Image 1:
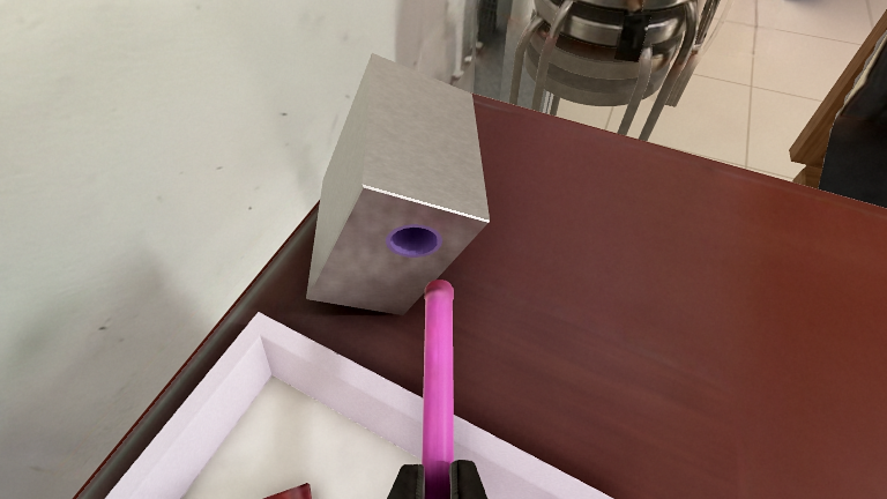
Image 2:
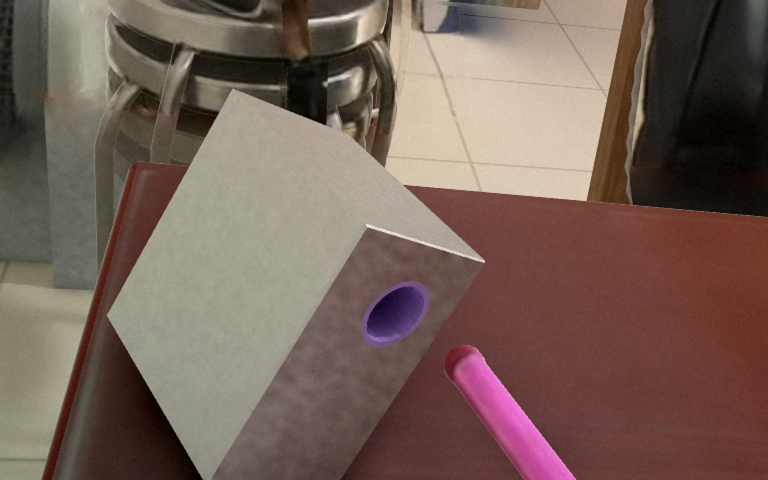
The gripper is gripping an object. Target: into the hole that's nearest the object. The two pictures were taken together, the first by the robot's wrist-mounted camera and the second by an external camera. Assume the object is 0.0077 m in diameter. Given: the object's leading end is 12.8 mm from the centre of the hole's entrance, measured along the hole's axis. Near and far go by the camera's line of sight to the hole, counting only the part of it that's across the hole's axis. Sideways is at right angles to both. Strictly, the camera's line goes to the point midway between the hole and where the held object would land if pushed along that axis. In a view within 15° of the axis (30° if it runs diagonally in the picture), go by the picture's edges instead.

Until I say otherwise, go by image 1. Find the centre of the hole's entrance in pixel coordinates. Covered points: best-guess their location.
[414, 241]
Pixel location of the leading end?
[439, 284]
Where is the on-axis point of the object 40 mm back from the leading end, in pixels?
[437, 444]
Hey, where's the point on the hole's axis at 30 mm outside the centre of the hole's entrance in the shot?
[415, 341]
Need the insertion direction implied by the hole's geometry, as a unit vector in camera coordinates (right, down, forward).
[-0.05, -0.82, 0.56]
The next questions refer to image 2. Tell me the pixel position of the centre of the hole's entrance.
[395, 314]
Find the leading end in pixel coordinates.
[457, 355]
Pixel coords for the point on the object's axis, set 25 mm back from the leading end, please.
[530, 453]
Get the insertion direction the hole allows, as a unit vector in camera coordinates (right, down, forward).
[-0.53, -0.54, 0.65]
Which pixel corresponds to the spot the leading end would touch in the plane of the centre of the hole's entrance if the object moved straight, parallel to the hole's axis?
[420, 316]
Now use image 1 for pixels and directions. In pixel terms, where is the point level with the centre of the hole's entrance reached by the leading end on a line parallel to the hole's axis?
[437, 245]
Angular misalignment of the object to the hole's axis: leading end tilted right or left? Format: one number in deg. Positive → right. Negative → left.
3.0
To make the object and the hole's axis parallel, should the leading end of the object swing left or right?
Left
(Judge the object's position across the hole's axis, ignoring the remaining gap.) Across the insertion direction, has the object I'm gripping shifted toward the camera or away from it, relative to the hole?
It has shifted away from the camera.
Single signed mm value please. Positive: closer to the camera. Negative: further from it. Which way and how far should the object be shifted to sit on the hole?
2.4
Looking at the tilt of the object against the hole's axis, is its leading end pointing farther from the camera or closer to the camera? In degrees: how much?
Closer, 4.9°
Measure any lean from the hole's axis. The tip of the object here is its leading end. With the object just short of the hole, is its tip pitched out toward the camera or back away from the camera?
Out toward the camera
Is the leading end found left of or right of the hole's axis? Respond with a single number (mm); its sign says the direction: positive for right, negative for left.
6.5
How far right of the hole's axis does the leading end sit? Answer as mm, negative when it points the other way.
6.5
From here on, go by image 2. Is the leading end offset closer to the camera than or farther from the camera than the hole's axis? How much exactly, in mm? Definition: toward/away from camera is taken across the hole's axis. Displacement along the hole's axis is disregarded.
Farther, 6.2 mm
